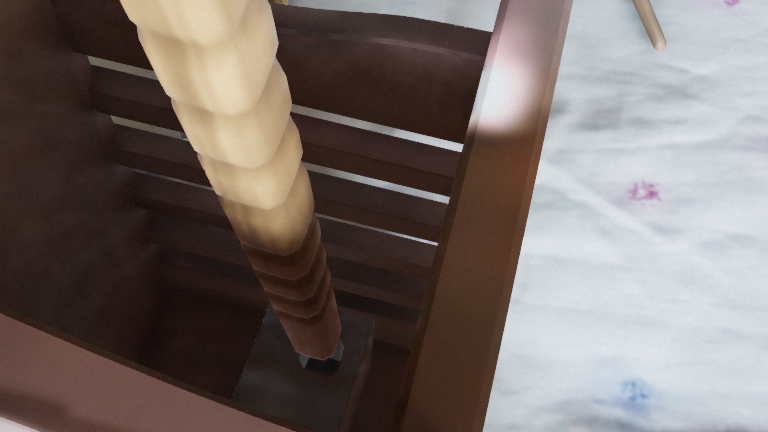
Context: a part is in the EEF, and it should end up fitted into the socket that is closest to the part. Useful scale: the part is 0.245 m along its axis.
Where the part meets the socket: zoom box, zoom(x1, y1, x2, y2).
zoom(210, 172, 470, 432)
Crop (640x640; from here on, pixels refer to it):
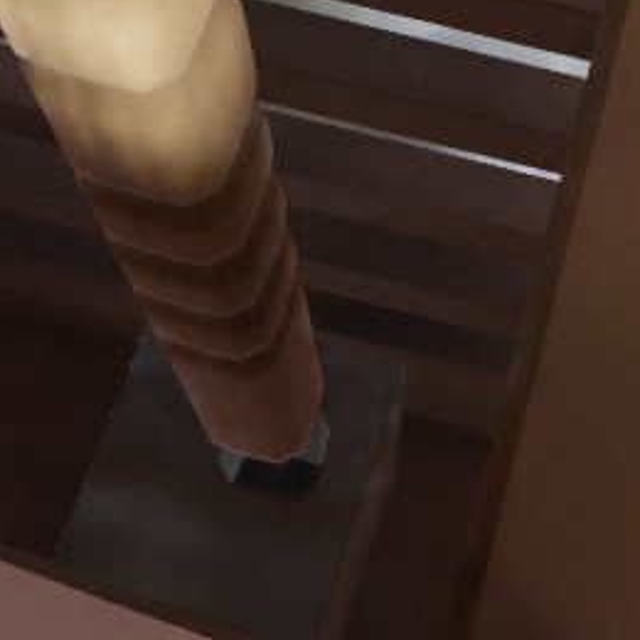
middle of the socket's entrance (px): [274, 446]
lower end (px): [263, 405]
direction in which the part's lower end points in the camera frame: [0.00, 0.33, 0.94]
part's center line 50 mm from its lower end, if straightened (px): [242, 9]
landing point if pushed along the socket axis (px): [270, 554]
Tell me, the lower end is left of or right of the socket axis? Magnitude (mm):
left, 0.7 mm
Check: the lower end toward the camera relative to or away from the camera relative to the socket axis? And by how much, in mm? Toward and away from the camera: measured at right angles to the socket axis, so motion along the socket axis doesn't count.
toward, 8.7 mm
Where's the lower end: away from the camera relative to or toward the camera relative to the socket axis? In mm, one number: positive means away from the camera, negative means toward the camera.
-8.7
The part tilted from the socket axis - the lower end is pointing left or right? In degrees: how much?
right, 3.5 degrees
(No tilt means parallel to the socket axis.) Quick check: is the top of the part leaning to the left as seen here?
Yes.
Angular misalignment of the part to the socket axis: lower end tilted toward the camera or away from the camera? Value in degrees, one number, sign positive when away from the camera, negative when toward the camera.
8.2
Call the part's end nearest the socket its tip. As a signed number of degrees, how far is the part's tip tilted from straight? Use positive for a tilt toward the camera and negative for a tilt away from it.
-8.2°
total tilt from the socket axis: 8.9 degrees
